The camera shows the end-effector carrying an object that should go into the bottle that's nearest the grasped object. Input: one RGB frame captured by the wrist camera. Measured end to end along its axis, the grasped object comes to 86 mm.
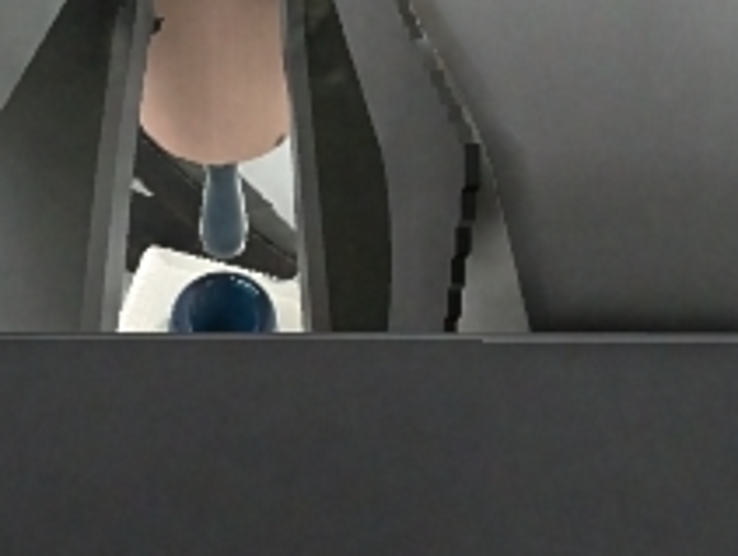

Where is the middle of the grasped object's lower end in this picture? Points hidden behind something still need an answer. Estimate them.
(223, 246)

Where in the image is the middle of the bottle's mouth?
(223, 312)

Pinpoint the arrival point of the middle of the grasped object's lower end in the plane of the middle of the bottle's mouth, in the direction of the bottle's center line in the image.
(224, 297)

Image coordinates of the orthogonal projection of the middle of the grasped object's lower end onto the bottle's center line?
(222, 261)

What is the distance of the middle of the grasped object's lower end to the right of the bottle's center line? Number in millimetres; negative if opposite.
+0.2

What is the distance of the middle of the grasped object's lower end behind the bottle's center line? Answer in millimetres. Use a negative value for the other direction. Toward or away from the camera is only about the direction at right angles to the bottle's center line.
+1.7

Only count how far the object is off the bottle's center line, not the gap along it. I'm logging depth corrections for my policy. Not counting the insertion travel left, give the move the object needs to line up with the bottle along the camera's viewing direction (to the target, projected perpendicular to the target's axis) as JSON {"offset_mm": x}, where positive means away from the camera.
{"offset_mm": -1.7}

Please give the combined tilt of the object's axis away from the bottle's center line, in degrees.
2 deg
